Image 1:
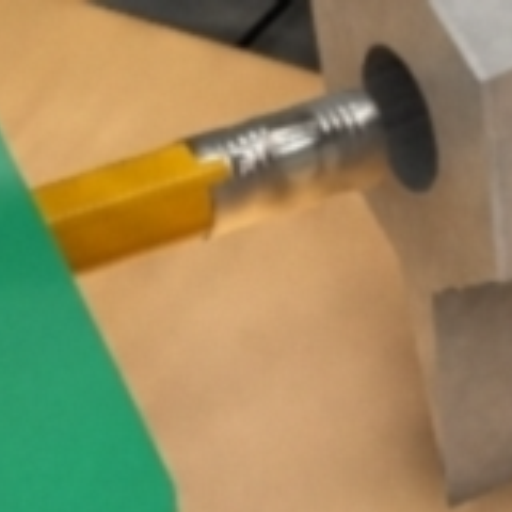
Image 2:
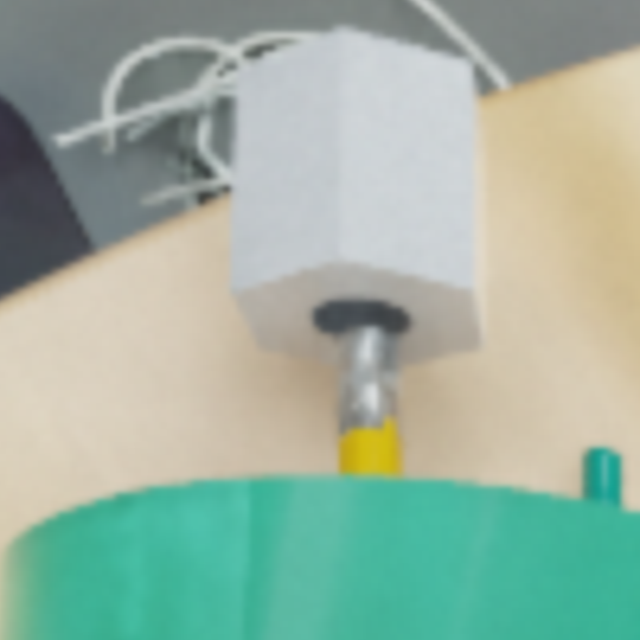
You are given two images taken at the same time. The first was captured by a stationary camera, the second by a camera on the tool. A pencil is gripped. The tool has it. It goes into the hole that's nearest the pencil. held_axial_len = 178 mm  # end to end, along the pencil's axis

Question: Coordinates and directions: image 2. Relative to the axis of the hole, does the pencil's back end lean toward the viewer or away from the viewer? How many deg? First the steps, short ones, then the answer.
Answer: If it were straight, the pencil would be seen about 64° from end-on
It's seen about 56° from end-on
Its back end leans 64 - 56 = 8° toward the viewer, so its leading end points away from the viewer
Final answer: Toward, 8°

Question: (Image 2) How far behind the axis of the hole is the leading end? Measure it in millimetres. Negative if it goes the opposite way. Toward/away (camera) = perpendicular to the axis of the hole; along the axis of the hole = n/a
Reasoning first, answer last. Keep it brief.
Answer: Image 2: leading end at (366, 343), hole at (360, 319)
Image 1: leading end at (361, 137), hole at (398, 119)
Let g be the gap along the axis, d the offset away from image 2's camera, and s the offset to the right in image 2
s ≈ 0.7 mm
In image 2 it looks 3.0 mm out along the axis: 0.89 g + 0.46 d = 3.0
In image 1 it looks 0.2 mm across the axis (down is positive): 0.79 d + 0.61 s = 0.2
Solving: g = 3.5 mm, d = -0.3 mm
Final answer: -0.3
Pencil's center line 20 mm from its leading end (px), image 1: (134, 211)
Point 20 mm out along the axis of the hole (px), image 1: (170, 216)
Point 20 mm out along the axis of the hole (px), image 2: (357, 461)
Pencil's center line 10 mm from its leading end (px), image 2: (369, 409)
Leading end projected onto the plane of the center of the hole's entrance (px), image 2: (367, 318)
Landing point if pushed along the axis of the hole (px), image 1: (402, 120)

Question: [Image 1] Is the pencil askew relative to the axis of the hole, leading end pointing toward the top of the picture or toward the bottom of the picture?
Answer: Down

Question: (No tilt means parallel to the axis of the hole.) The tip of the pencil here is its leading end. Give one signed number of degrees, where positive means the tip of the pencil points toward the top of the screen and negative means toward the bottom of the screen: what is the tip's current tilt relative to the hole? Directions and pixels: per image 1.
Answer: -5
